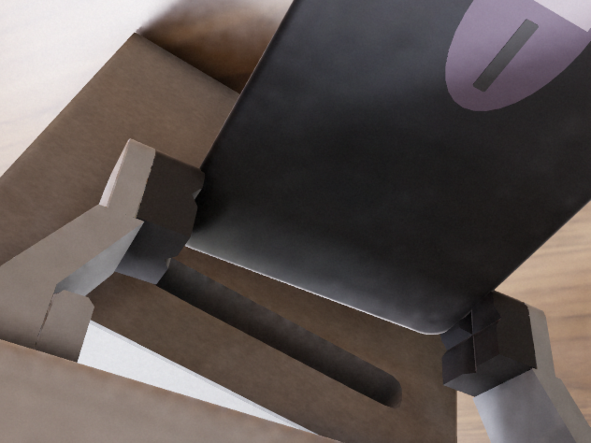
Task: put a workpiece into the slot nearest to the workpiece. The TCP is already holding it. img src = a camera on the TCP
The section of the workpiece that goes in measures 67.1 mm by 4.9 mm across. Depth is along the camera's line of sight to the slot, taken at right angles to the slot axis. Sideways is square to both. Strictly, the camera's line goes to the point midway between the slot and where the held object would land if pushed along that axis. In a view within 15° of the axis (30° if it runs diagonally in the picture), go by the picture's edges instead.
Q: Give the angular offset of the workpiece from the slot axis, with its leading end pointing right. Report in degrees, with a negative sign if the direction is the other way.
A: +1.4

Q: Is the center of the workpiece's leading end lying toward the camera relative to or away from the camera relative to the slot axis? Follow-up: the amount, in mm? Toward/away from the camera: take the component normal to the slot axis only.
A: toward, 3 mm

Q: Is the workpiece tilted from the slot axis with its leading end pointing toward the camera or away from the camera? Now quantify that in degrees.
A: toward, 1.0°

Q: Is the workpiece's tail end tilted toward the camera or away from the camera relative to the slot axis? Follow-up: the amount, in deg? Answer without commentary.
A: away, 1.0°

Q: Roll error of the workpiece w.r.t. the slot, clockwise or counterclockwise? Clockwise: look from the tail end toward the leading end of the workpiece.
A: counterclockwise

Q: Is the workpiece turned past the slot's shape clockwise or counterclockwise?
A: counterclockwise

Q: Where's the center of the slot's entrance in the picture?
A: (273, 329)

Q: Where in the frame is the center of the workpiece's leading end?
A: (311, 288)

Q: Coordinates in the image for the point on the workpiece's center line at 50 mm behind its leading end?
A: (454, 113)

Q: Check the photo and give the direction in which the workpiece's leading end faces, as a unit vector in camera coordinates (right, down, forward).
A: [-0.47, 0.66, 0.59]

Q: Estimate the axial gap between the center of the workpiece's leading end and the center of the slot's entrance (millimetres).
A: 19 mm

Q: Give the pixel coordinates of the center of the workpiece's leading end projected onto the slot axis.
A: (315, 281)

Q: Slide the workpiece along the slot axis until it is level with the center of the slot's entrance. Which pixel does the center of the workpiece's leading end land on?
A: (268, 337)
